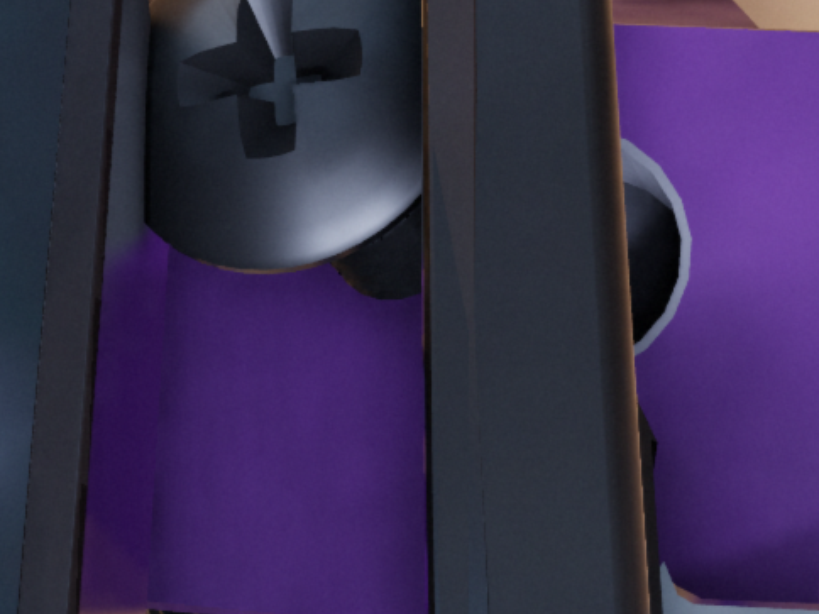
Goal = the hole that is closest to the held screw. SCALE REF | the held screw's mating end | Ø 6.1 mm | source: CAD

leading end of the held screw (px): (405, 244)
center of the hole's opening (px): (561, 251)
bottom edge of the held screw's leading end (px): (401, 309)
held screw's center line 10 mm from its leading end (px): (335, 153)
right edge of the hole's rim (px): (681, 247)
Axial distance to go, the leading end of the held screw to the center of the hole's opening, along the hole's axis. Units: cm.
Unclear when looking along the axis: probably 0 to 0.7 cm. A side view would help.
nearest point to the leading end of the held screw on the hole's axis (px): (549, 238)
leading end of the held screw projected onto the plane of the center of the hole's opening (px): (421, 256)
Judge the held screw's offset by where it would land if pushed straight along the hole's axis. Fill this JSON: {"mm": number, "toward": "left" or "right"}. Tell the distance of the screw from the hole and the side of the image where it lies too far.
{"mm": 6, "toward": "left"}
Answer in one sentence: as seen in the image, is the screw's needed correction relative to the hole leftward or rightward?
Its needed correction is rightward.
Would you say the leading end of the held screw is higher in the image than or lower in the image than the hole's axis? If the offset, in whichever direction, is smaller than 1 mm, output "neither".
neither
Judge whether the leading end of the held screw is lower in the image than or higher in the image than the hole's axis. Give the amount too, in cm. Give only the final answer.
0.0 cm
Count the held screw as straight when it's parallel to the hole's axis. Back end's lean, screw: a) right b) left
b
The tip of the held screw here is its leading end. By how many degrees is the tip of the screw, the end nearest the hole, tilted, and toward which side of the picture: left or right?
6° to the right
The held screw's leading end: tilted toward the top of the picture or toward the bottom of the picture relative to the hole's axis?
down
